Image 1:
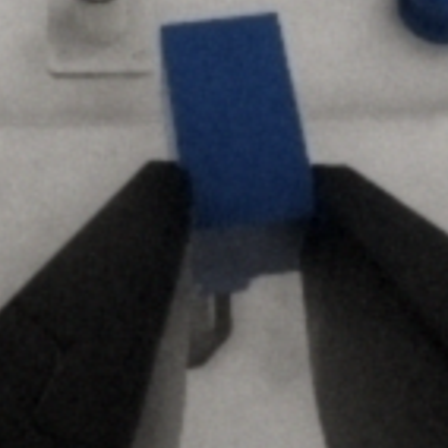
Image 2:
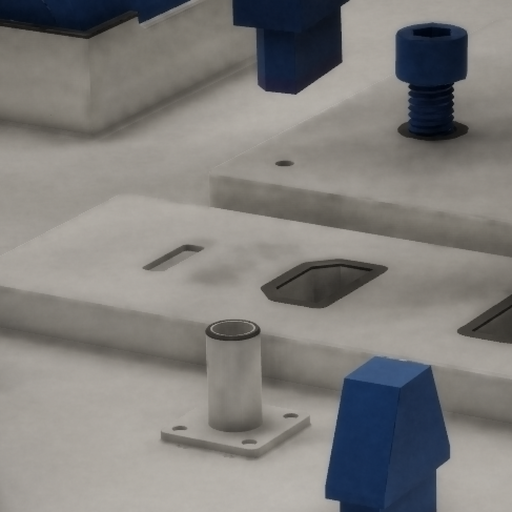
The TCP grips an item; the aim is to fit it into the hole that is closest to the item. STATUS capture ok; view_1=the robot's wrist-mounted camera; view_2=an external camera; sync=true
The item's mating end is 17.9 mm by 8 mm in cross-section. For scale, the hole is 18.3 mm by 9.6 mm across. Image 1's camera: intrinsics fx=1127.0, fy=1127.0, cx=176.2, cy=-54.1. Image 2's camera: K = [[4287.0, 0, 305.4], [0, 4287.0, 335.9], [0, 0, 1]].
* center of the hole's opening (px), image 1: (178, 283)
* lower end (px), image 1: (222, 215)
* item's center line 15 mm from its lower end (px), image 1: (229, 165)
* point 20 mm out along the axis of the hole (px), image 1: (182, 240)
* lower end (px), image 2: (297, 76)
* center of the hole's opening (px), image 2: (319, 281)
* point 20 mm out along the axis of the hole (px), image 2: (316, 164)
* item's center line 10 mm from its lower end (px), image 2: (295, 16)
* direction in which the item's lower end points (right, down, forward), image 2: [0.02, 0.93, 0.37]
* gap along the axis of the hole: 33.8 mm
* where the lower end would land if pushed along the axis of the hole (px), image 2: (301, 275)
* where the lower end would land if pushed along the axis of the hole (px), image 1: (208, 292)
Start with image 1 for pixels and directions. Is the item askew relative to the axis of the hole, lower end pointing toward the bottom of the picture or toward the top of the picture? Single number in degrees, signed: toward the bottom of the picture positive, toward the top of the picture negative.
1
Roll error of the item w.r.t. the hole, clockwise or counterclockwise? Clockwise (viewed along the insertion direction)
counterclockwise
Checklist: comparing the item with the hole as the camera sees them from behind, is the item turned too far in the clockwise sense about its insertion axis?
No
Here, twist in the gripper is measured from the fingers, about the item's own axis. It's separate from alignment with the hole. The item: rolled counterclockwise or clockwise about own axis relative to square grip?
counterclockwise
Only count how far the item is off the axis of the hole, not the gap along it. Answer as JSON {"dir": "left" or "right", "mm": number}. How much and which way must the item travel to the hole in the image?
{"dir": "left", "mm": 4.2}
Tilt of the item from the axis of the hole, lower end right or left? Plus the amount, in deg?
1° right
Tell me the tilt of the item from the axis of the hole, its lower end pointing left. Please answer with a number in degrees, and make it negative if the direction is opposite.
-1
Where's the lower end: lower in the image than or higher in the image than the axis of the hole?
lower
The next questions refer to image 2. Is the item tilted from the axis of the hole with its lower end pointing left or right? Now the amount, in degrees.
0°
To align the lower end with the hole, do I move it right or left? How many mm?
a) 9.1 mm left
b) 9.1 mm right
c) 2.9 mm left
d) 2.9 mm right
d
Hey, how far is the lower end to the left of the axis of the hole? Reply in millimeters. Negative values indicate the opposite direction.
2.9
